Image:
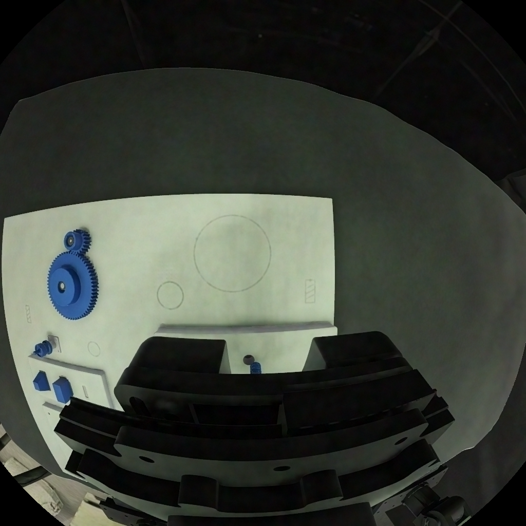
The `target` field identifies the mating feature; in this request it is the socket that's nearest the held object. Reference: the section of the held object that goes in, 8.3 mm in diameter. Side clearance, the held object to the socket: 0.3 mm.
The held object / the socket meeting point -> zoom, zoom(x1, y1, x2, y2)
zoom(190, 300, 290, 400)
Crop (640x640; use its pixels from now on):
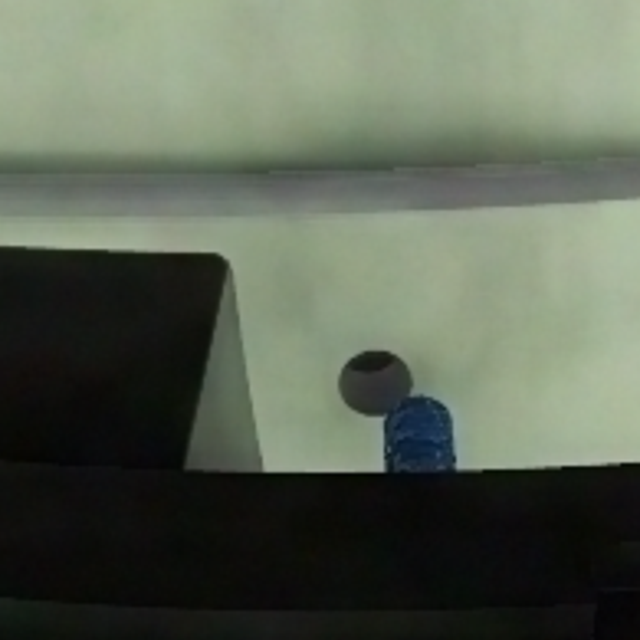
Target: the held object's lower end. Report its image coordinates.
(417, 421)
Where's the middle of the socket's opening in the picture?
(375, 383)
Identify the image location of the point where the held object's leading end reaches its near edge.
(411, 393)
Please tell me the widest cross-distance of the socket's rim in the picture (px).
73 px
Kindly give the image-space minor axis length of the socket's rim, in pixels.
64 px
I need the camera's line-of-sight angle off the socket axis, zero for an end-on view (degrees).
24°
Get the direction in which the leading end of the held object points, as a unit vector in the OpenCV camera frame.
[-0.05, -0.09, 0.99]
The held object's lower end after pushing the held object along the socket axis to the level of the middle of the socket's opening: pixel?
(413, 403)
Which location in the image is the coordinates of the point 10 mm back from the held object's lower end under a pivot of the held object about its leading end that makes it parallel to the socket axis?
(426, 457)
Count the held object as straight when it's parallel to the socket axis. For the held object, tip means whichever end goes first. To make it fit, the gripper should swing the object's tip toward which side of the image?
Left
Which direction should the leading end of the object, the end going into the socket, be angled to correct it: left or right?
left
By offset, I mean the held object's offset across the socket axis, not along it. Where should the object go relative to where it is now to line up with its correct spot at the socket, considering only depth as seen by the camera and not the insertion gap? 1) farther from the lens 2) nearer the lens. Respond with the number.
2
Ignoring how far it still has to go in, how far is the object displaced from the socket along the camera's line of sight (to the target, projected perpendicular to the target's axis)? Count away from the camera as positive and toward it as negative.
+3.8 mm
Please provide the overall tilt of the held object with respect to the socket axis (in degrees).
7°
